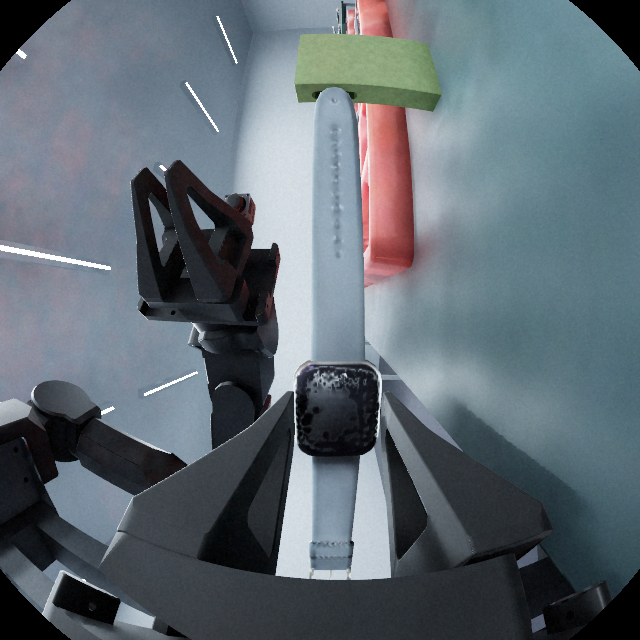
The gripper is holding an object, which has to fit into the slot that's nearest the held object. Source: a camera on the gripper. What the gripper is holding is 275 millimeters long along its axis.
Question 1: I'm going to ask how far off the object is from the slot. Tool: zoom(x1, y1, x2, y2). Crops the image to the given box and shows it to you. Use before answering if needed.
zoom(210, 40, 380, 210)
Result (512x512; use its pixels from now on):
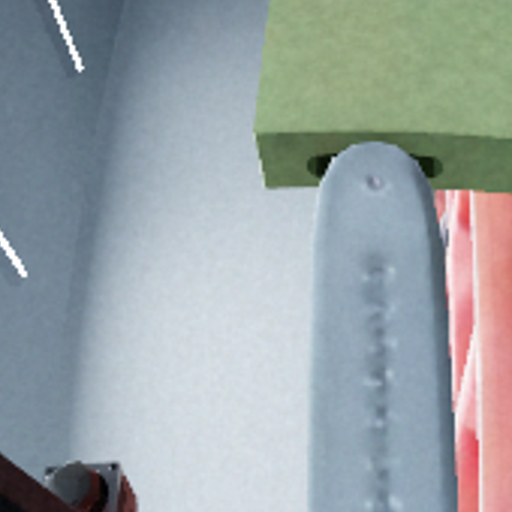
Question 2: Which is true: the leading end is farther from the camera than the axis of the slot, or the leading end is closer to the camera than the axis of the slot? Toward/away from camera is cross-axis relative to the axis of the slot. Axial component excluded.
Closer
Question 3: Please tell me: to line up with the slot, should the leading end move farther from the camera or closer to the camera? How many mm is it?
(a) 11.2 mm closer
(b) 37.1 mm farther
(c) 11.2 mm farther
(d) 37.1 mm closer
c
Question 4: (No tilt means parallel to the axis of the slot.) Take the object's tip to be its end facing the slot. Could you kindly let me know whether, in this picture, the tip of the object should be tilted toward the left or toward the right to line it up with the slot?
The tip should be tilted toward the right.
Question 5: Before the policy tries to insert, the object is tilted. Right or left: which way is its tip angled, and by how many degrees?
Left, 1.5 degrees
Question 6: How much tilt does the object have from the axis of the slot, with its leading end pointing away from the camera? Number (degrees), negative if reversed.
0.5
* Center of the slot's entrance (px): [374, 165]
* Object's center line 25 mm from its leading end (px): [377, 251]
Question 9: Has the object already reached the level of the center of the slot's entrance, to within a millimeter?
No
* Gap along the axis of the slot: 5.7 mm
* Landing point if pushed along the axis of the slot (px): [374, 124]
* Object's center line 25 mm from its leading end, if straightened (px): [372, 251]
